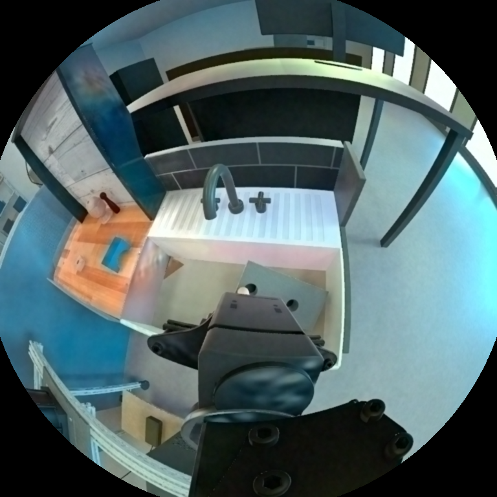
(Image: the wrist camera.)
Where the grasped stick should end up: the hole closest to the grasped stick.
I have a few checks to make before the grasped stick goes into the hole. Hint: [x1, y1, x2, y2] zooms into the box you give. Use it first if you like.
[190, 220, 290, 320]
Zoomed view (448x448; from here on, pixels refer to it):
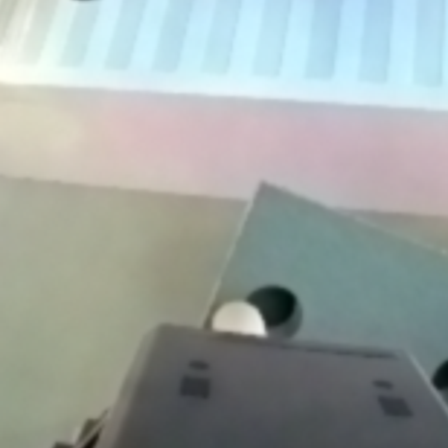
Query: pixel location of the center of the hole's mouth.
(272, 315)
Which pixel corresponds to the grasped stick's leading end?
(237, 326)
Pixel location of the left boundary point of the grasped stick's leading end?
(212, 326)
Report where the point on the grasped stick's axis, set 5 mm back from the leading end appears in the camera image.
(238, 329)
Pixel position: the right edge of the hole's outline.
(302, 315)
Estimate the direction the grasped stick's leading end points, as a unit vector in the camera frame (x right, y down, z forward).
[-0.05, 0.06, 1.00]
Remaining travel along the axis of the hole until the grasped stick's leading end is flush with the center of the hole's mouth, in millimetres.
Hard to tell when looking along the axis: roughly 0 to 16 mm. A look from the side would help.
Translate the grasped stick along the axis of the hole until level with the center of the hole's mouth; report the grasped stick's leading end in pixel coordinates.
(237, 324)
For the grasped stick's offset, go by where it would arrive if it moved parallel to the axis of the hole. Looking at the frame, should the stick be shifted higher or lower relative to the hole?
Higher
